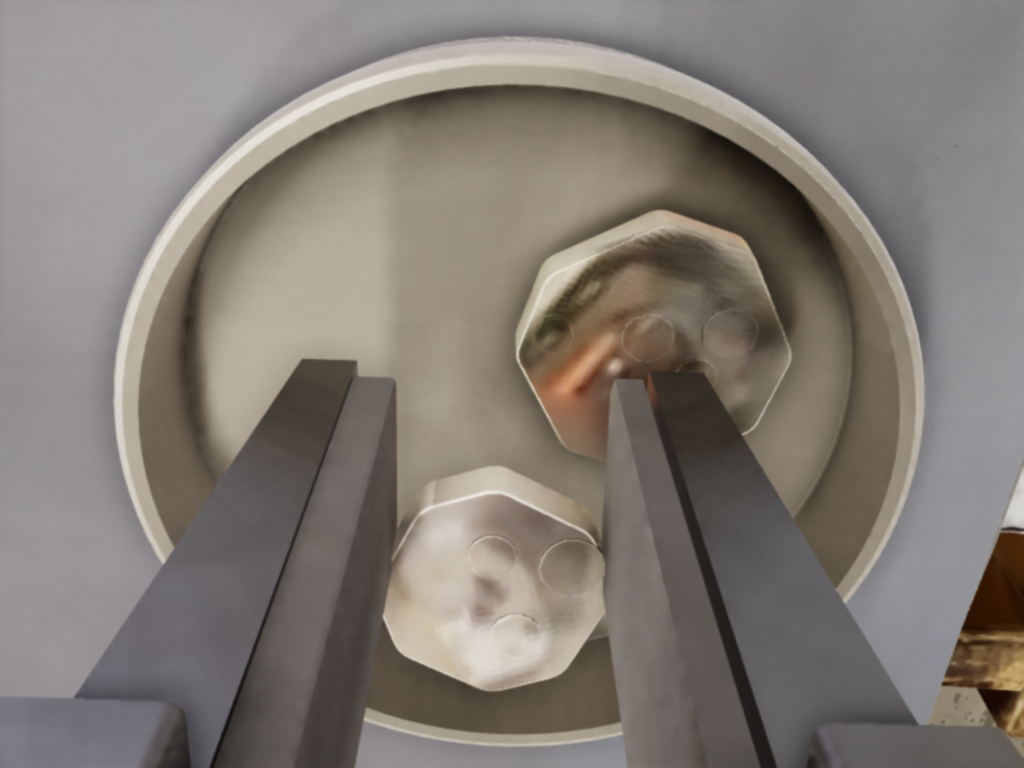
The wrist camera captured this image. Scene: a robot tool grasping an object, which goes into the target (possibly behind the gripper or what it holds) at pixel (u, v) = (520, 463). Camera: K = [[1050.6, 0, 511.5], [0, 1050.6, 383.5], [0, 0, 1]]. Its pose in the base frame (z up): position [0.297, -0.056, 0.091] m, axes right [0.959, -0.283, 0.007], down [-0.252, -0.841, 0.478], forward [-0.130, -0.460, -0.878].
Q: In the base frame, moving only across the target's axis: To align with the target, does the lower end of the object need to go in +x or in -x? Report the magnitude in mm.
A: 3.0 mm +x
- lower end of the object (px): (494, 566)

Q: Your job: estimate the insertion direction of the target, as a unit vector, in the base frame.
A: [0.00, 0.00, -1.00]
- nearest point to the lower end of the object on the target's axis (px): (522, 534)
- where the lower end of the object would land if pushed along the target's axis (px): (495, 493)
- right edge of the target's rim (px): (896, 461)
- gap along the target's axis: 10.1 mm

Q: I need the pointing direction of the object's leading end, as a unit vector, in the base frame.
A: [-0.02, -0.10, -1.00]

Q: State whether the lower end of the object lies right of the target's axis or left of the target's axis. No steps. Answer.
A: left

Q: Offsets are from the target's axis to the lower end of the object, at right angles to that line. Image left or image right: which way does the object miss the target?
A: Image left

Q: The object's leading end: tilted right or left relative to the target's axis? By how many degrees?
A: 0 degrees

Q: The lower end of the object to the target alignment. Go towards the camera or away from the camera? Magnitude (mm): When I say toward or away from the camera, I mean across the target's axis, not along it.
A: 3.1 mm towards

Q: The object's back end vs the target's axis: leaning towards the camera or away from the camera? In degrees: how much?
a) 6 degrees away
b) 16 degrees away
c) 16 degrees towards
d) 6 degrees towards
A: d
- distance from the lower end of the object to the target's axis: 3.8 mm
